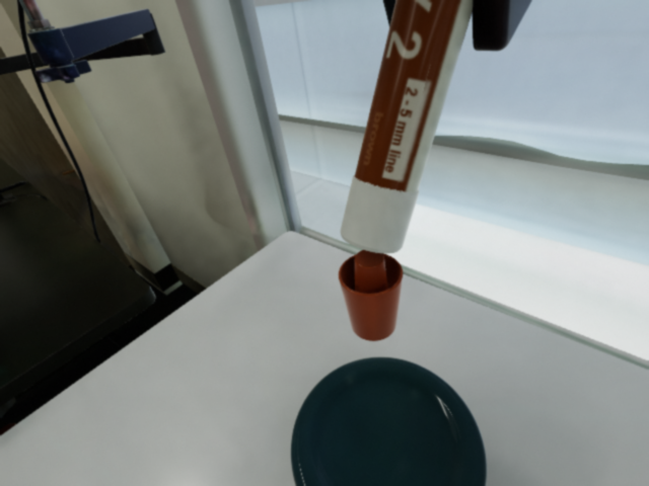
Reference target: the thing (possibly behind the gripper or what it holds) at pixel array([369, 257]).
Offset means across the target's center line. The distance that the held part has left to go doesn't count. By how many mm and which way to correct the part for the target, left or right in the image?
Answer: 0.6 mm left

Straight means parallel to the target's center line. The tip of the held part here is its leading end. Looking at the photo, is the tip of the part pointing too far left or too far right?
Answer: It's pointing too far left.

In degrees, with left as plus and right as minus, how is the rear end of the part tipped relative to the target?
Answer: -17°

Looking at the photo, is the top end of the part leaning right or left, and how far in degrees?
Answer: Right, 17°

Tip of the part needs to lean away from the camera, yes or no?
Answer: Yes

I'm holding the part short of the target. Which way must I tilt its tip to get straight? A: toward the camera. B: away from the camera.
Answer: B

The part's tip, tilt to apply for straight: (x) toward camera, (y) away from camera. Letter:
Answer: y

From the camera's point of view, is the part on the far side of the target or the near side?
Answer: The far side

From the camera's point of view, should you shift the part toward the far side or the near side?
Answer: The near side
